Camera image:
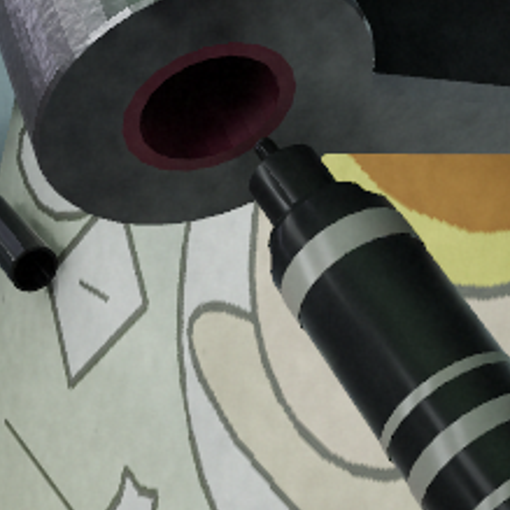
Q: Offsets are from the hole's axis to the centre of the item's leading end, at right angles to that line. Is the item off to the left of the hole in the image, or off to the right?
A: It's off to the right.
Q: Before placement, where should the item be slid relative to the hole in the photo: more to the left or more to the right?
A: It should be slid more to the left.
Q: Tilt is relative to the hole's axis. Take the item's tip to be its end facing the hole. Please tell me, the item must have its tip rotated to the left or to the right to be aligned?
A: To the right.
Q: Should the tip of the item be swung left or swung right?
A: It should be swung right.
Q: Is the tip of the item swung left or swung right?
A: It's swung left.
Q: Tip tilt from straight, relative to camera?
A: 3° toward the camera.
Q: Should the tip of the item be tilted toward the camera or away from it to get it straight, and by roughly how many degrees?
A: Away from the camera, 3°
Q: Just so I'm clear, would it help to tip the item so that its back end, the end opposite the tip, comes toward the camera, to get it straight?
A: Yes
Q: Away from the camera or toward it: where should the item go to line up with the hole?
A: Toward it
